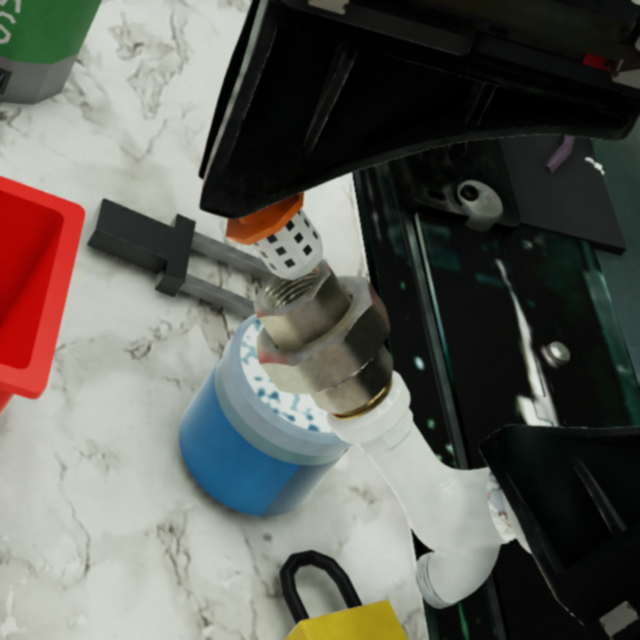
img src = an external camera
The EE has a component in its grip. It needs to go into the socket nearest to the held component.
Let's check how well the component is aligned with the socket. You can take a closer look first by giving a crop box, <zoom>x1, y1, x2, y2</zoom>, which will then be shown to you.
<zoom>220, 170, 390, 340</zoom>
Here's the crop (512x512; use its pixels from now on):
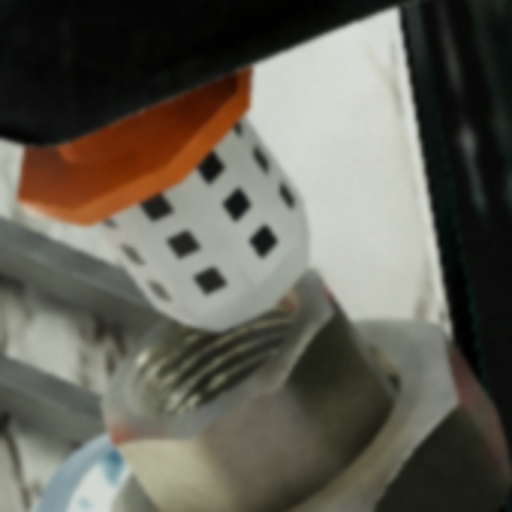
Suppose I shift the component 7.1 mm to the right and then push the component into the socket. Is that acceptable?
No. That move goes the wrong way. Swing the component's rear end 3.2° away from the viewer, pivoting on its leading end. Move the component 7.1 mm to the left. Then guide it straight in.
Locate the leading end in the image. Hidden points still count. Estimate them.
(249, 281)
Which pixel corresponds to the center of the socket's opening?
(210, 348)
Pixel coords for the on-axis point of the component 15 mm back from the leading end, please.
(171, 173)
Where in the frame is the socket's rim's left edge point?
(131, 401)
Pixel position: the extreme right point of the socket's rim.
(289, 295)
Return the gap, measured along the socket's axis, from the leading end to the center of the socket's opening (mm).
3.7
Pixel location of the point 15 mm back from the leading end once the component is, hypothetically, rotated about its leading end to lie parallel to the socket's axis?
(173, 167)
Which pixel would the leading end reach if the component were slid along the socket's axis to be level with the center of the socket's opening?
(268, 309)
